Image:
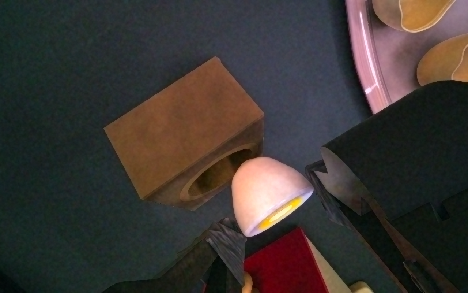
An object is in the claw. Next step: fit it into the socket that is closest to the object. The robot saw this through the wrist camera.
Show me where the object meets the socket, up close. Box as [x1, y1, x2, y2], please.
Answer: [170, 90, 330, 250]
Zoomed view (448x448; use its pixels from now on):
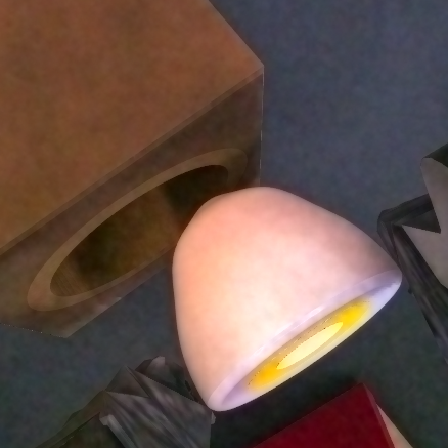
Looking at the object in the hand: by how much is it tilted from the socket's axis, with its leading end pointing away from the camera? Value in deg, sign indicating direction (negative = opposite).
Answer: 9
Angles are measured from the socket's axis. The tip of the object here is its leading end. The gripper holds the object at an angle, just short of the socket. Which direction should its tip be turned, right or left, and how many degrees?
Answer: Left, 2 degrees
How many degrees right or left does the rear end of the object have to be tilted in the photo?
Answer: 2° right.
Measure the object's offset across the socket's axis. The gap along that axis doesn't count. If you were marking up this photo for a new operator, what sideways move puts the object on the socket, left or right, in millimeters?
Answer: Left, 14 mm
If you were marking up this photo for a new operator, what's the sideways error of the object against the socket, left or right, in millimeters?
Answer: Right, 14 mm
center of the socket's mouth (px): (143, 233)
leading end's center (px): (209, 203)
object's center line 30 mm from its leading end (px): (304, 339)
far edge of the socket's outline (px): (161, 250)
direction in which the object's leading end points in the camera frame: [-0.51, -0.73, 0.46]
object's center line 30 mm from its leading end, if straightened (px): (310, 337)
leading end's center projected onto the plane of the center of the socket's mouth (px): (200, 190)
